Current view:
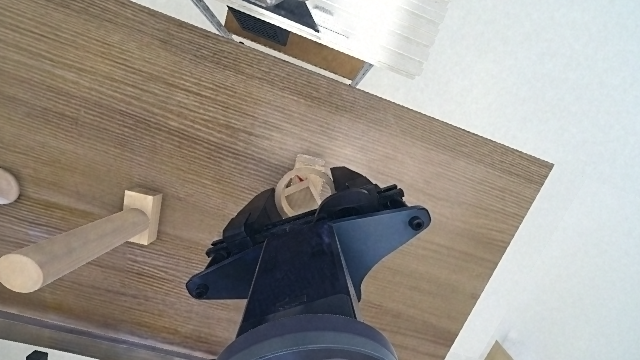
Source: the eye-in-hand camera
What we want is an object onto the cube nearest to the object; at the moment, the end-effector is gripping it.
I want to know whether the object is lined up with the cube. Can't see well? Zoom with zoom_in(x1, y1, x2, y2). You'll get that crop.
zoom_in(260, 130, 380, 250)
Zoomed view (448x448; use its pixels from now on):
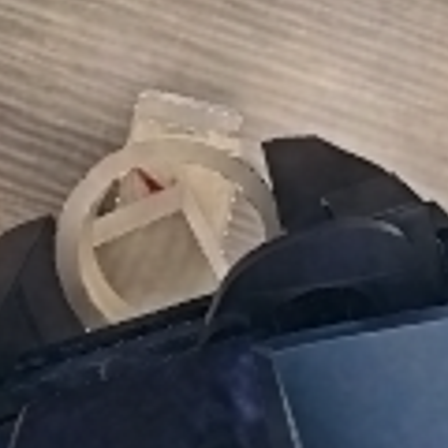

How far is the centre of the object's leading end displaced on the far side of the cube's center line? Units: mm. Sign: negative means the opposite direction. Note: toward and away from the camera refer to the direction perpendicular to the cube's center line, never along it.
-15.8

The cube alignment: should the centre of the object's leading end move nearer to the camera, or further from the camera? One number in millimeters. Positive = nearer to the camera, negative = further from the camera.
-15.8

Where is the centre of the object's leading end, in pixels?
(177, 239)

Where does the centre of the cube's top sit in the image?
(150, 290)

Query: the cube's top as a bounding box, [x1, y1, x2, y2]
[58, 203, 240, 374]

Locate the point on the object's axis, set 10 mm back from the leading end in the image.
(174, 248)

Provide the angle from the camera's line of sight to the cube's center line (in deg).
20°

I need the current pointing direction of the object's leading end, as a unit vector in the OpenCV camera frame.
[-0.01, -0.10, 0.99]

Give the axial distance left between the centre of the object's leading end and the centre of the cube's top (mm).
12.2 mm

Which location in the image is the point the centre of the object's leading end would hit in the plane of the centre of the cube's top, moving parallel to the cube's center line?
(178, 223)

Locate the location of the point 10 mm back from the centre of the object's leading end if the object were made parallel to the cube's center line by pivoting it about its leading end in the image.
(175, 253)

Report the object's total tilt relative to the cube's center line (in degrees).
6°
